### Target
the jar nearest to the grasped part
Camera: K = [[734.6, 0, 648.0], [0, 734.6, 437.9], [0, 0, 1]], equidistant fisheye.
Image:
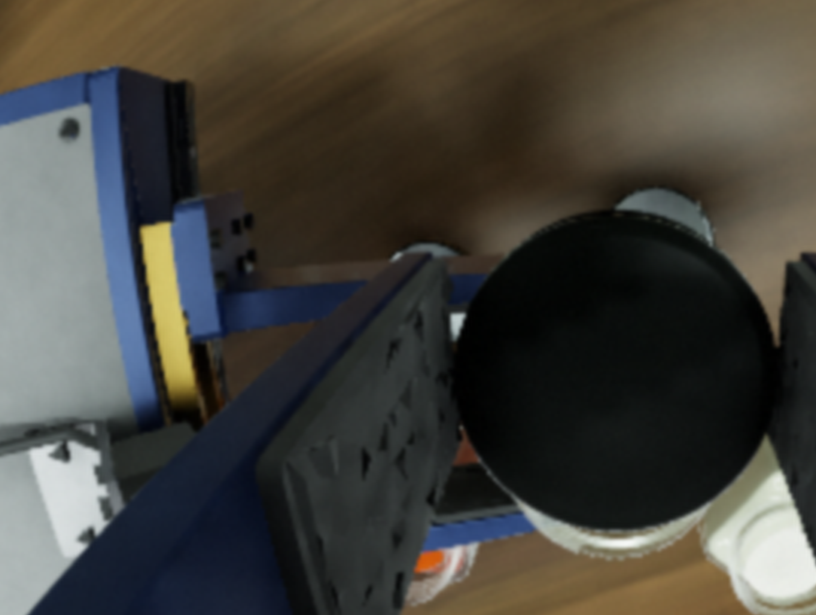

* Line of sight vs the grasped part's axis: 12 degrees
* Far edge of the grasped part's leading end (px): [609, 503]
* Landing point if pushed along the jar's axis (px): [618, 333]
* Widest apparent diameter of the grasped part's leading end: 300 px
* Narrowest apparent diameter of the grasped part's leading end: 292 px
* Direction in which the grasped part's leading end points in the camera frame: [-0.03, -0.30, 0.95]
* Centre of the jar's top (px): [613, 470]
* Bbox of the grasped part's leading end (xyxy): [467, 210, 766, 502]
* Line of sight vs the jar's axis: 25 degrees
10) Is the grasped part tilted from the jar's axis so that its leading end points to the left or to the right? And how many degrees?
0 degrees
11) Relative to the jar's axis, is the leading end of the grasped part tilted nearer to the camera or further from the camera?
Further
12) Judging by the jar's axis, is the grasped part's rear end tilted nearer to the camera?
Yes
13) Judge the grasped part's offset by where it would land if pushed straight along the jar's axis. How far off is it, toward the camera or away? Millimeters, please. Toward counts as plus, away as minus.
+23.7 mm
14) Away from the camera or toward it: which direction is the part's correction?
Away from the camera.
